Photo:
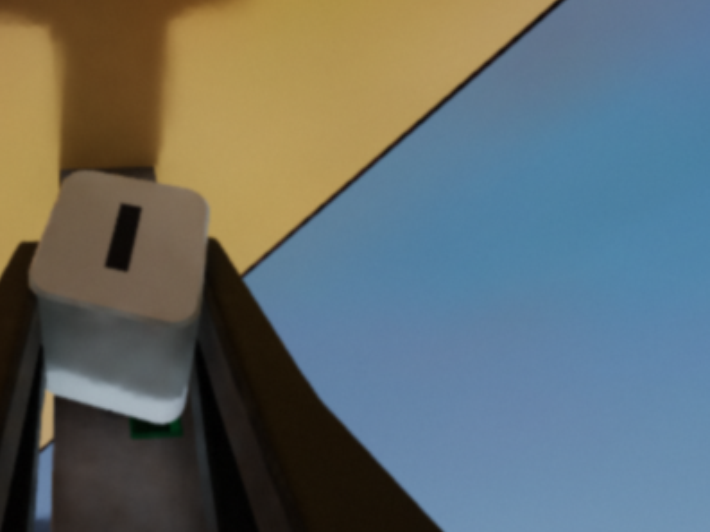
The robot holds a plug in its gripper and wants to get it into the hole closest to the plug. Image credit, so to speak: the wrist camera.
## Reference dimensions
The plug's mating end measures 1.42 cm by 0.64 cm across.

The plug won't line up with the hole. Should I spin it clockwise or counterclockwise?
Spin it 17° counterclockwise.

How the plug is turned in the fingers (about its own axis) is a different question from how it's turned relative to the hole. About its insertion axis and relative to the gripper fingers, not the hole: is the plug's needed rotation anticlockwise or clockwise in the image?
anticlockwise

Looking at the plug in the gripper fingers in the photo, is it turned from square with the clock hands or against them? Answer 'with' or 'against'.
with

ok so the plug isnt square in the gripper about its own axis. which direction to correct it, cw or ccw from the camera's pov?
ccw

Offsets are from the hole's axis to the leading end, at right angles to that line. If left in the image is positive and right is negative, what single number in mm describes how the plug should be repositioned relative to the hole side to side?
-7 mm
